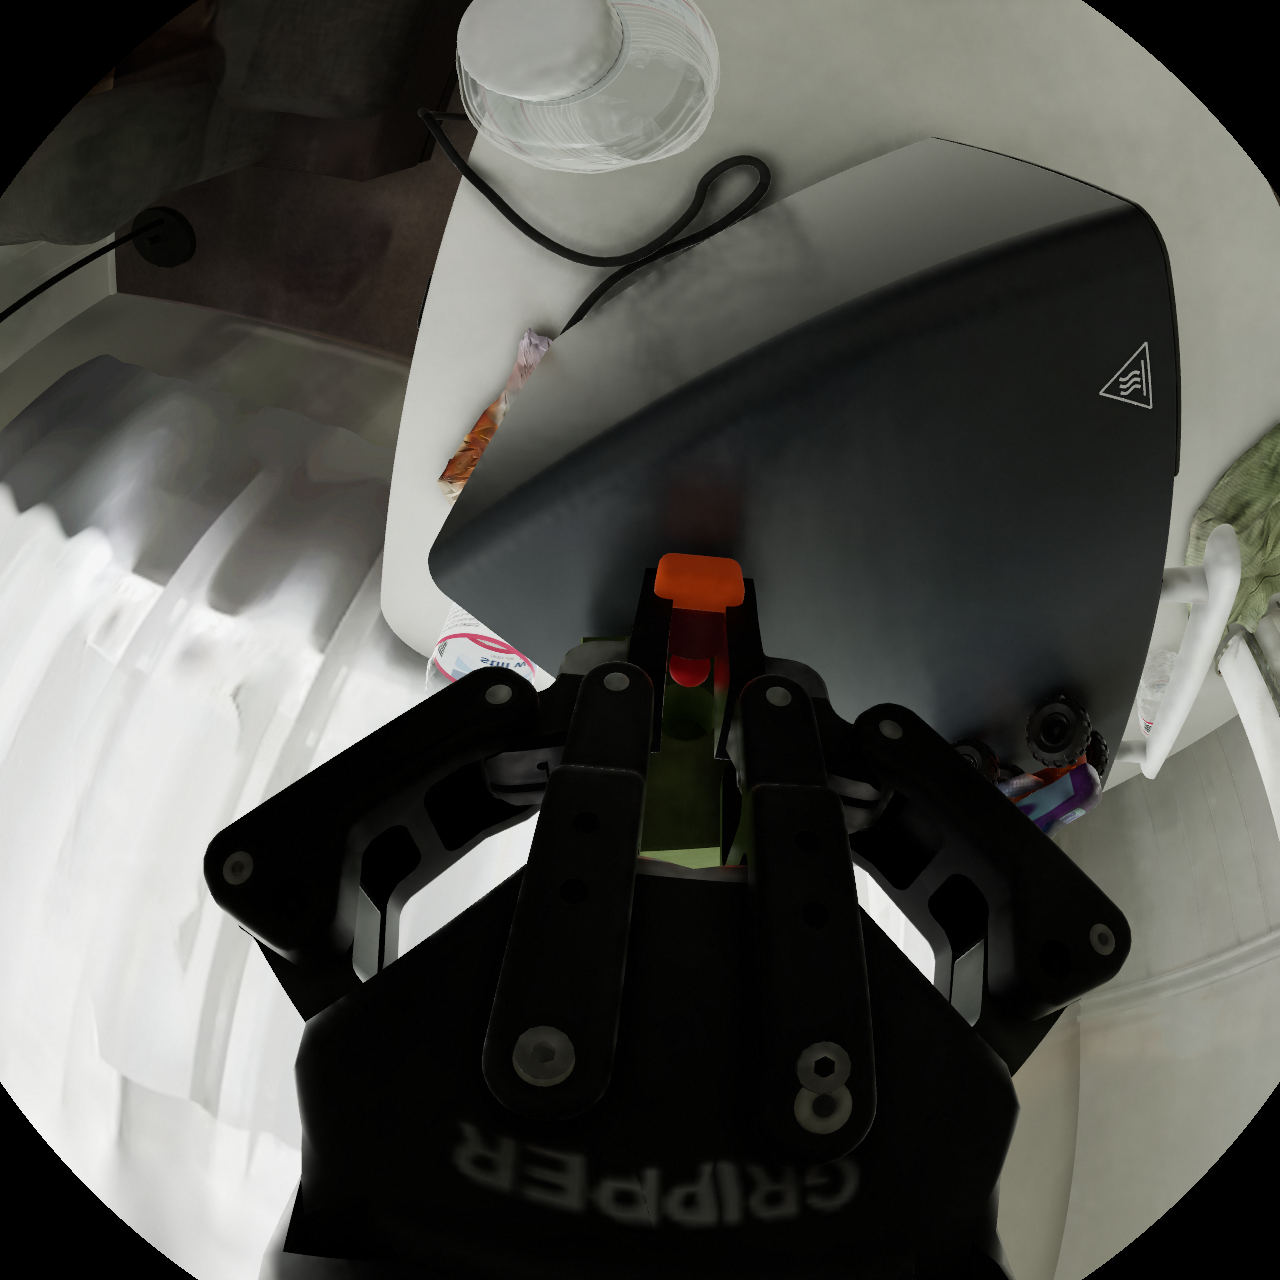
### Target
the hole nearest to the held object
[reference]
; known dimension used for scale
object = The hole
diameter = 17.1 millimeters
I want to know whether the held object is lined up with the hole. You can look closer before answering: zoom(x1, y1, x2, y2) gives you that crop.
zoom(560, 550, 830, 820)
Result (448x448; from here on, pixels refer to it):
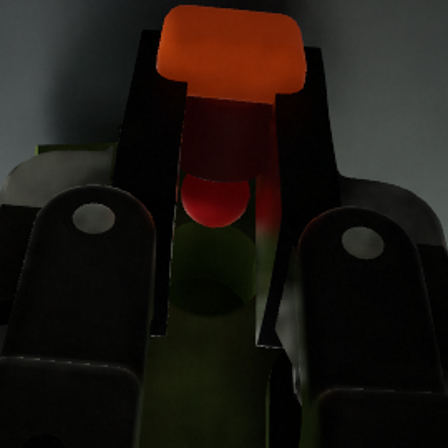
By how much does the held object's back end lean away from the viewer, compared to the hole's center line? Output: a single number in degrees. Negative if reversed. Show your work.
If it were straight, the held object would be seen about 34° from end-on
It's seen about 55° from end-on
Its back end leans 55 - 34 = 21° away from the viewer, so its leading end points toward the viewer
So: +21
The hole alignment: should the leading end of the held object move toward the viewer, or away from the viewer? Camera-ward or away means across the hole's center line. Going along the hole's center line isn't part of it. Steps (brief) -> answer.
Leading end at [211, 221], hole at [207, 266]
Gap along the axis ≈ 8.2 mm
Pushed straight in, it lands at [208, 250]
Its miss has a component of 16.2 px away from the viewer
Scale that way ≈ 5.56 px/mm
Offset = 16.2 / 5.56 = 2.9 mm
So: Toward
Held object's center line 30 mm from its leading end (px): [233, 32]
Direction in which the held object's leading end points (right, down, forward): [-0.05, 0.86, 0.51]
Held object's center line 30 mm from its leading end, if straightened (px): [229, 84]
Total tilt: 22°
